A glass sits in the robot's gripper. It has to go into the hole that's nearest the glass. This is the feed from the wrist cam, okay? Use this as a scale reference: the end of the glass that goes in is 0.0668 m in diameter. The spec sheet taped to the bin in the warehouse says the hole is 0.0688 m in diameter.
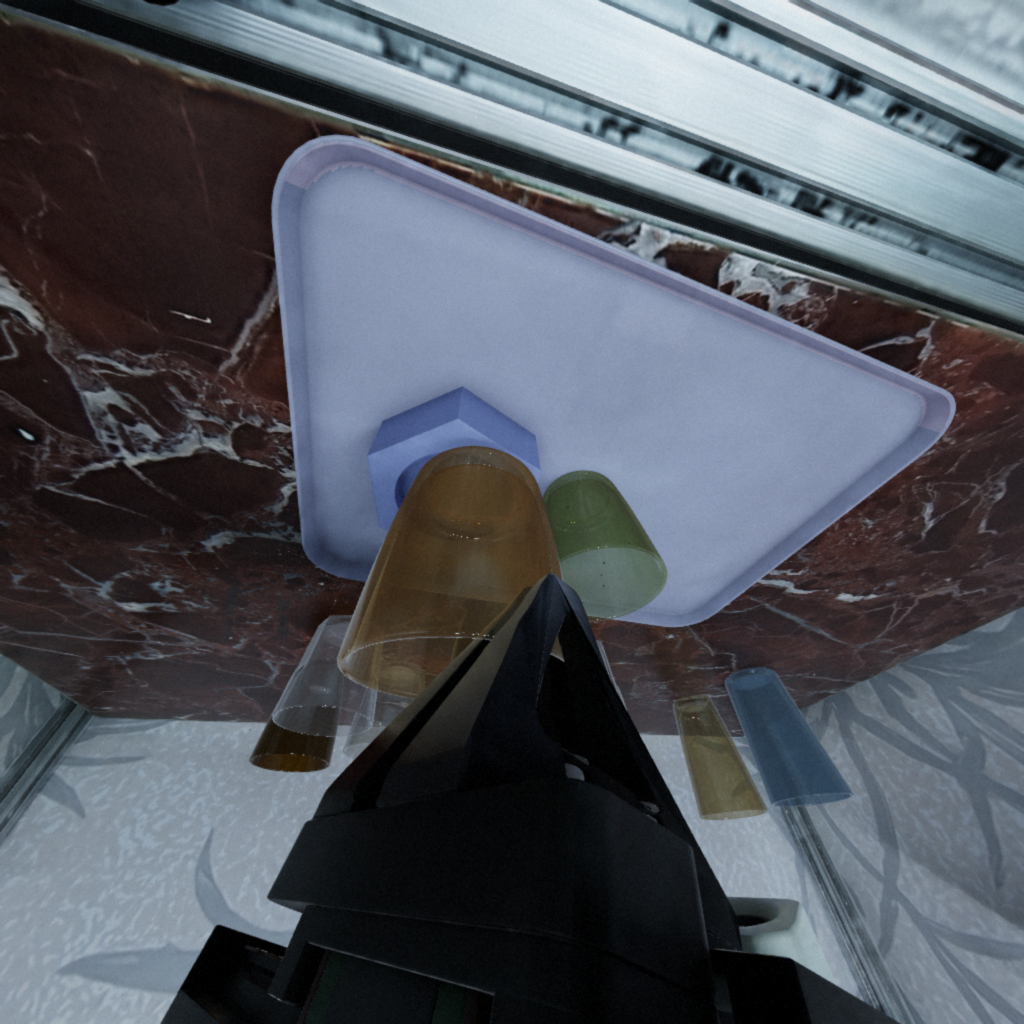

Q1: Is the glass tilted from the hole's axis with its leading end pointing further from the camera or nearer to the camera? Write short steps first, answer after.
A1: Leading end at x=478, y=488
50 mm back along its center line: x=470, y=573
If it were straight, that would be at x=474, y=565
The difference has a component of 9.6 px further from the camera
At about 1.47 px/mm, that's 9.6 / 1.47 = 6.5 mm
Its tail end leans asin(6.5 / 50) = 7° that way, so its leading end points nearer to the camera
Answer: Nearer
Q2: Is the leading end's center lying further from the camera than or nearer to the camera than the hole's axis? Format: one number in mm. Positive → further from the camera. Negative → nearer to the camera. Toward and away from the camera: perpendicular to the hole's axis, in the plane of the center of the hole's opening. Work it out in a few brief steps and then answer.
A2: Leading end at x=478, y=488, hole at x=455, y=501
Gap along the axis ≈ 15.0 mm
Pushed straight in, it lands at x=479, y=471
Its miss has a component of 32.3 px nearer to the camera
Scale that way ≈ 1.36 px/mm
Offset = 32.3 / 1.36 = 23.7 mm
Answer: -23.7
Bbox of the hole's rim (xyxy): [395, 452, 513, 540]
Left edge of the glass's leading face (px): x=420, y=482
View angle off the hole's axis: 42 degrees
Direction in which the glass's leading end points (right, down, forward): [0.01, -0.77, 0.64]
